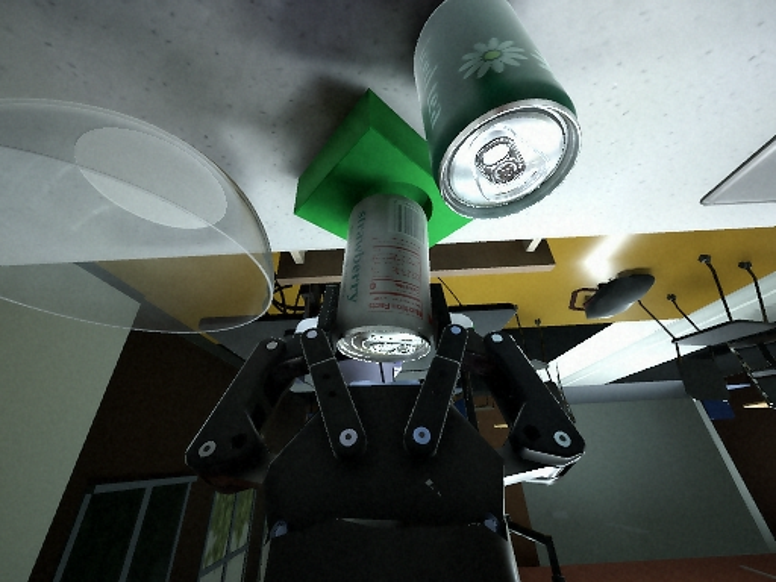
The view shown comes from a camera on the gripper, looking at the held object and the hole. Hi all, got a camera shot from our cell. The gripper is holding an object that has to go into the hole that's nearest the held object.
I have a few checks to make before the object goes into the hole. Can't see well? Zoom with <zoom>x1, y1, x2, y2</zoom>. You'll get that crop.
<zoom>240, 130, 510, 400</zoom>
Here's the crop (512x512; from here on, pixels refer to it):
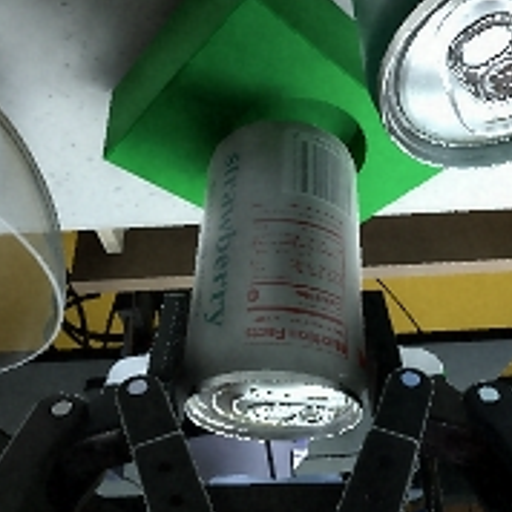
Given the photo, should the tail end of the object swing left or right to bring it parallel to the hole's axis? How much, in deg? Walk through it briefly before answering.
Leading end at (282, 162)
50 mm back along its center line: (278, 265)
If it were straight, that would be at (289, 267)
The difference has a component of 10.3 px left
At about 2.83 px/mm, that's 10.3 / 2.83 = 3.6 mm
Its tail end leans asin(3.6 / 50) = 4° that way, so its leading end points right
Answer: Right, 4 deg
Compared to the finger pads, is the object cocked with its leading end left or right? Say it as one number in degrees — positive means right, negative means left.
2
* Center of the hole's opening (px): (293, 157)
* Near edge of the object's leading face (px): (278, 114)
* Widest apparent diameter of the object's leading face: 119 px
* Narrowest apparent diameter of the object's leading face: 87 px
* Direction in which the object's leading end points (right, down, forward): [0.03, -0.86, 0.51]
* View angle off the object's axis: 45 deg
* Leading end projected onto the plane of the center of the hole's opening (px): (282, 155)
